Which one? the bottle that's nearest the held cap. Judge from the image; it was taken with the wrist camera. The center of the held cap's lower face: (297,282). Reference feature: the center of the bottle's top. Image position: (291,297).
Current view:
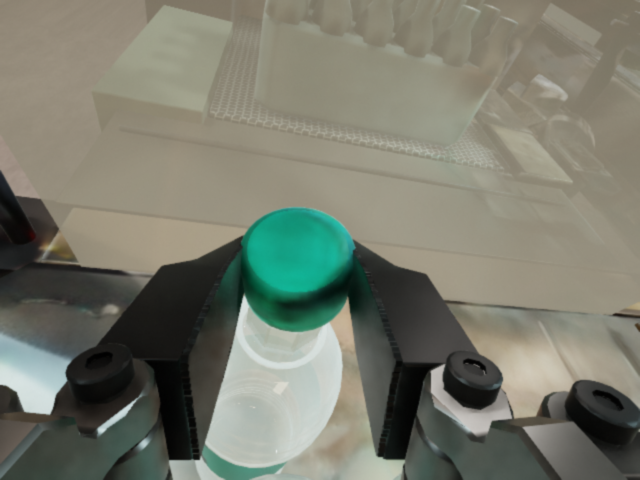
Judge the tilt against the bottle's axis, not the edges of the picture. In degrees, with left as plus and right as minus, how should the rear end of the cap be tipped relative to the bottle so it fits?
-8°
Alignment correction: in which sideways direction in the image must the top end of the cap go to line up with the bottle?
Right
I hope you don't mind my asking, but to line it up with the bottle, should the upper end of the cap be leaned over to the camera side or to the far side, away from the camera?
Far side
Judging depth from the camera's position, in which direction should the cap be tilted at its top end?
Away from the camera's position
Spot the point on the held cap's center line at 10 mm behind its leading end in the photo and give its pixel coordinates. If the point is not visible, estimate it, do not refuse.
(297,263)
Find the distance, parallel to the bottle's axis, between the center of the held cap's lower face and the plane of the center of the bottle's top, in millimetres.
7.9 mm
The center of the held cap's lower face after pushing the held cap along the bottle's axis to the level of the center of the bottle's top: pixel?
(292,296)
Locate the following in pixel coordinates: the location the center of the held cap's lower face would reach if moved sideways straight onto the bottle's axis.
(295,282)
